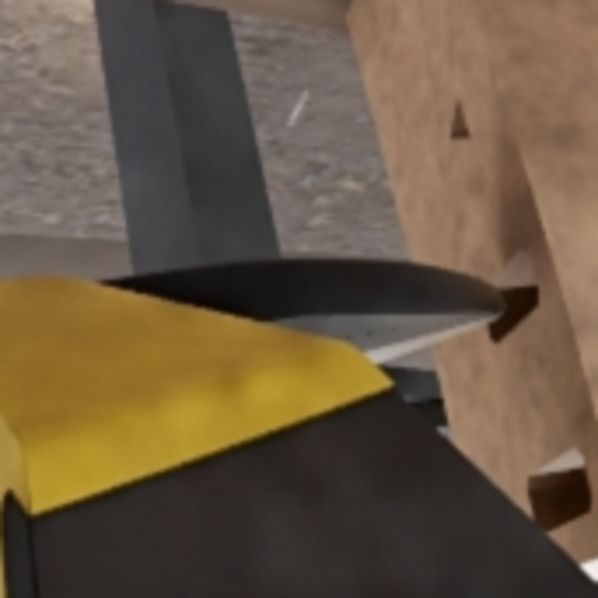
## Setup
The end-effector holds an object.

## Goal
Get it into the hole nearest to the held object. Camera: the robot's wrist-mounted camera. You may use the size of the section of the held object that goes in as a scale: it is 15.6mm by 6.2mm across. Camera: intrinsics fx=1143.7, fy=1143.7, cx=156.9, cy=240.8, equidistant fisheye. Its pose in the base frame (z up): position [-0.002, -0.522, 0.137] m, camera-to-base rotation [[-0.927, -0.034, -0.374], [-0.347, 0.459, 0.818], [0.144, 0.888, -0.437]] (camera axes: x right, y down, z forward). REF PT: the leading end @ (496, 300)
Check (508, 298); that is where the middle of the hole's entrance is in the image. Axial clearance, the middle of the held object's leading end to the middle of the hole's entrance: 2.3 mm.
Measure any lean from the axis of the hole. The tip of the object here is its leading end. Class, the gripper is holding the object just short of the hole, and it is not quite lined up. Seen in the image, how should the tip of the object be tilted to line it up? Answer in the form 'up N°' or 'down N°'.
down 2°
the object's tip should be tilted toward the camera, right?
yes
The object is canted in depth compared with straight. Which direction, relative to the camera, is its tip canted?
Away from the camera
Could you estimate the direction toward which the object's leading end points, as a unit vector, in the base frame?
[-0.97, 0.13, -0.18]
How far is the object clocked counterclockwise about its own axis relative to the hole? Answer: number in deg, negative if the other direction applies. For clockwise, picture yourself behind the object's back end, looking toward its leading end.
5
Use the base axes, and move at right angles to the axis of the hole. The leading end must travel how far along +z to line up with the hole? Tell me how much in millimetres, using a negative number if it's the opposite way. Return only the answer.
-0.1
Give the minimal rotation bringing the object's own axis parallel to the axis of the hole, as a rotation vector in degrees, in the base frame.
[-2, 10, 21]
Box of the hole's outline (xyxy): [478, 244, 542, 348]
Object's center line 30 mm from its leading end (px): (356, 322)
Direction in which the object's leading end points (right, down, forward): [0.83, -0.07, 0.55]
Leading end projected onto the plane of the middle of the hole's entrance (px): (509, 299)
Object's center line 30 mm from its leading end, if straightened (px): (312, 318)
